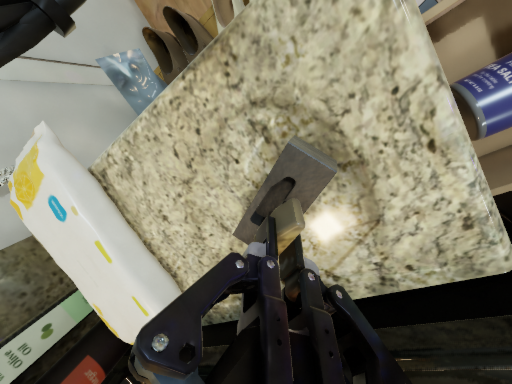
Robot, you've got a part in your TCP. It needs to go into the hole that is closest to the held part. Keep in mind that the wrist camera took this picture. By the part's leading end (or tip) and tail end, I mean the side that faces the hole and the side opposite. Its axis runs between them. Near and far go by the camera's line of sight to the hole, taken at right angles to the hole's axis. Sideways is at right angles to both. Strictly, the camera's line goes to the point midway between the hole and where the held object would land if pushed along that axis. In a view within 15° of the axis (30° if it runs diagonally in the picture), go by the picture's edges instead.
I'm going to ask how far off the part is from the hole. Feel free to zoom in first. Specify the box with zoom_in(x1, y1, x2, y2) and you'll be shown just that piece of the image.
zoom_in(220, 160, 330, 270)
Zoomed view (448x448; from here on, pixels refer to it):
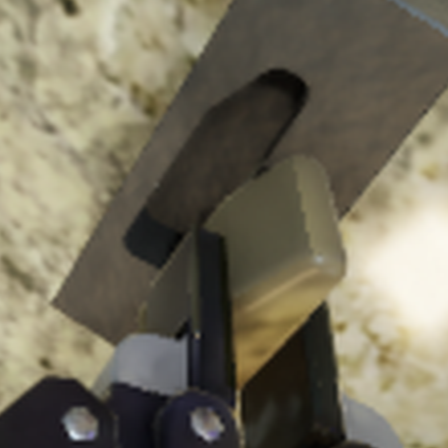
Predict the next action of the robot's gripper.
Swing the part's tail end 20° left and 8° closer to the camera, pivoting on its leading end. Shift the part 9.1 mm left and 6.3 mm closer to the camera. Then push it straight in.
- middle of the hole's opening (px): (209, 172)
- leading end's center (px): (224, 242)
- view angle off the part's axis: 45°
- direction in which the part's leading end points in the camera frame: [0.02, -0.61, 0.79]
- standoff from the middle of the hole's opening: 11.1 mm
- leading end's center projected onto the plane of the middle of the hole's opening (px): (236, 216)
